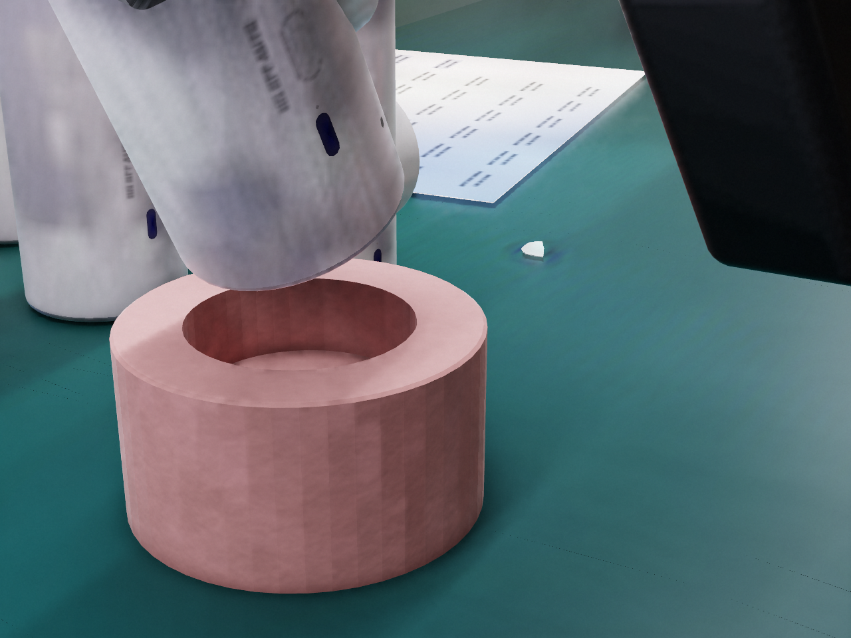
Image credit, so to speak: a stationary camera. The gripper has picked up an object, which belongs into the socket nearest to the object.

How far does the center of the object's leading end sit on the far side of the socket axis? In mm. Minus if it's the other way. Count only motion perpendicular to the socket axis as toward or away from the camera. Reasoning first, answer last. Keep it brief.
Leading end at [292, 213], socket at [300, 320]
Gap along the axis ≈ 23.6 mm
Pushed straight in, it lands at [297, 321]
Its miss has a component of 0.5 px nearer to the camera
Scale that way ≈ 1.87 px/mm
Offset = 0.5 / 1.87 = 0.3 mm
=> -0.3

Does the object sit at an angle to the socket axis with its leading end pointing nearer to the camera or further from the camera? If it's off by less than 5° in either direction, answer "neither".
Further
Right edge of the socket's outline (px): [416, 316]
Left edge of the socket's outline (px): [182, 325]
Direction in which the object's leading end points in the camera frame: [0.26, 0.71, 0.65]
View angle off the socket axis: 67°
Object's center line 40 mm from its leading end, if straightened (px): [285, 13]
